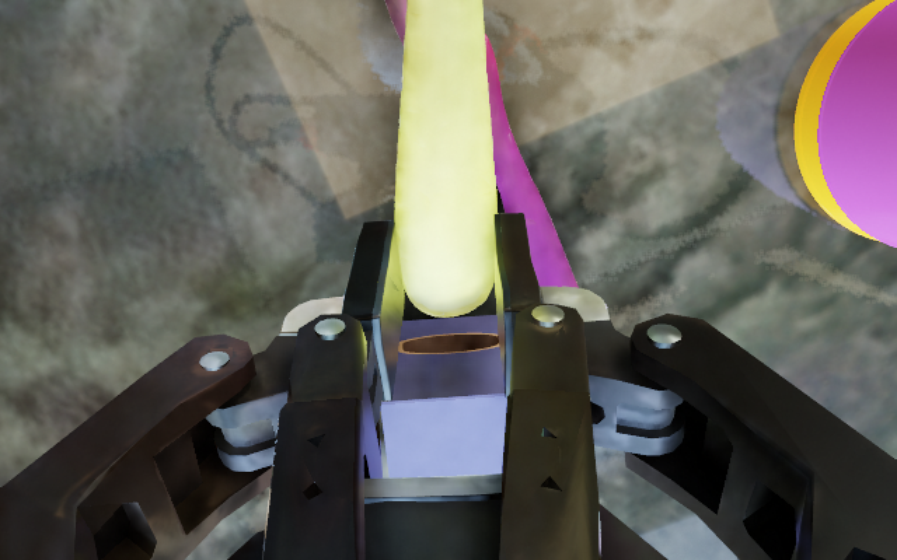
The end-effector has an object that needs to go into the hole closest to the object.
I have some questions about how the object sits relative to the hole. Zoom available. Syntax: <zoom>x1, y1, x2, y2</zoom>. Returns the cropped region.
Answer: <zoom>170, 0, 620, 450</zoom>
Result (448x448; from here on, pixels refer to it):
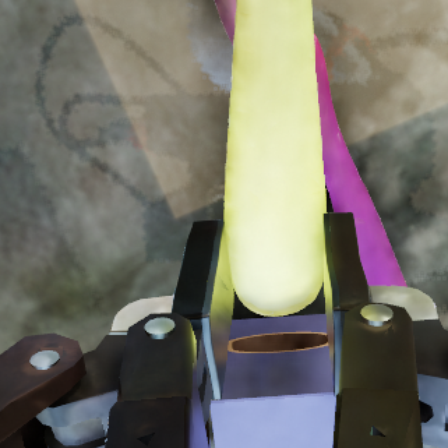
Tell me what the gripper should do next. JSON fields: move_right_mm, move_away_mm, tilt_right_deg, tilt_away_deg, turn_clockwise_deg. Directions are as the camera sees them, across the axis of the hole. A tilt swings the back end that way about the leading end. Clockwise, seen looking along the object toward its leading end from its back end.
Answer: {"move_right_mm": 0.1, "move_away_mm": 0.6, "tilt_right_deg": 1, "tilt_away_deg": -10, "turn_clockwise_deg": 0}
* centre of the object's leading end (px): (279, 314)
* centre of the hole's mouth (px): (280, 342)
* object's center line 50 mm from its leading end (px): (270, 112)
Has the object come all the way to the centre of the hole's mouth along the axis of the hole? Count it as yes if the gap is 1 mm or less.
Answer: no
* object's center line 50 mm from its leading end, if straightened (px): (275, 132)
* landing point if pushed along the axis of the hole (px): (279, 344)
